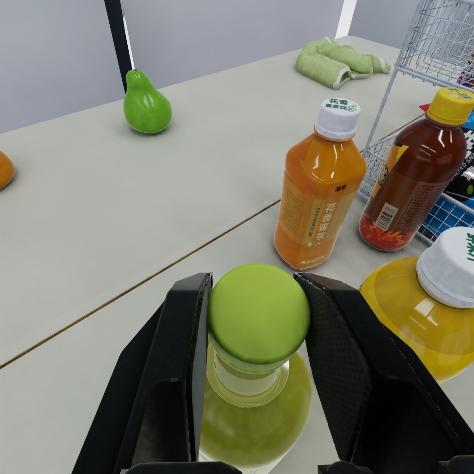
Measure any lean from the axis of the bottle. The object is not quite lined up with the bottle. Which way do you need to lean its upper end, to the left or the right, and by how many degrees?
To the left, 2°

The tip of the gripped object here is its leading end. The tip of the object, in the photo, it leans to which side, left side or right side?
left

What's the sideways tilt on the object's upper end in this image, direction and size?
Right, 2°

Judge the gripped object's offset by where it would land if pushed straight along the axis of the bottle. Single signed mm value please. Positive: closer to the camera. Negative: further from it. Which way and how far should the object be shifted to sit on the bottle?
3.2

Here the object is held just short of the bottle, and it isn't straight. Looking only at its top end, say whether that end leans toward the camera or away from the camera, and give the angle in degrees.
Toward the camera, 11°

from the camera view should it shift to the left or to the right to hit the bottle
to the left
